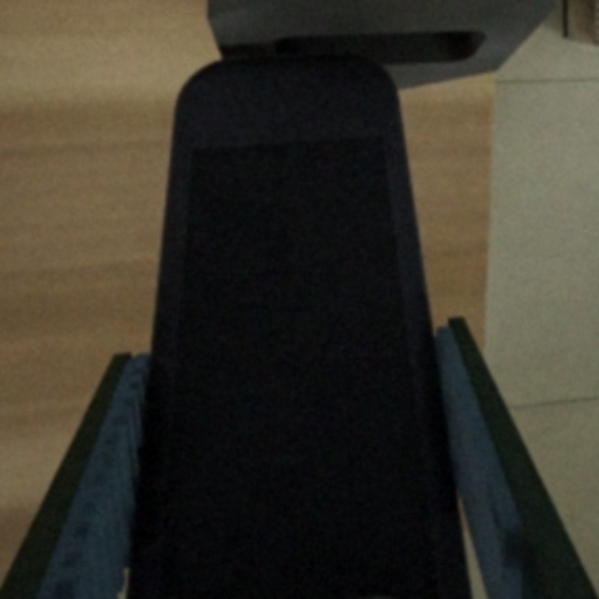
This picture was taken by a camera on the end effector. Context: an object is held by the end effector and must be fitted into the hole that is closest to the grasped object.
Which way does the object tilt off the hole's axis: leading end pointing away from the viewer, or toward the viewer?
Away
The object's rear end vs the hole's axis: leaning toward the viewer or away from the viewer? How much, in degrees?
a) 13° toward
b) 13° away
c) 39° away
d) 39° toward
a
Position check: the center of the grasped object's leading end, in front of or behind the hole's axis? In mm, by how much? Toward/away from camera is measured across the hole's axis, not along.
In front, 4 mm
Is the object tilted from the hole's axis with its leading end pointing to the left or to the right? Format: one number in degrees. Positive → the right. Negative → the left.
-1
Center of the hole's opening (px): (377, 50)
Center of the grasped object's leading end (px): (289, 68)
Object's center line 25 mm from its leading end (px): (291, 145)
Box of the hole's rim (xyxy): [267, 29, 493, 69]
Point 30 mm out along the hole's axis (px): (385, 146)
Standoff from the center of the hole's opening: 5 mm
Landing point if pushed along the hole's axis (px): (288, 51)
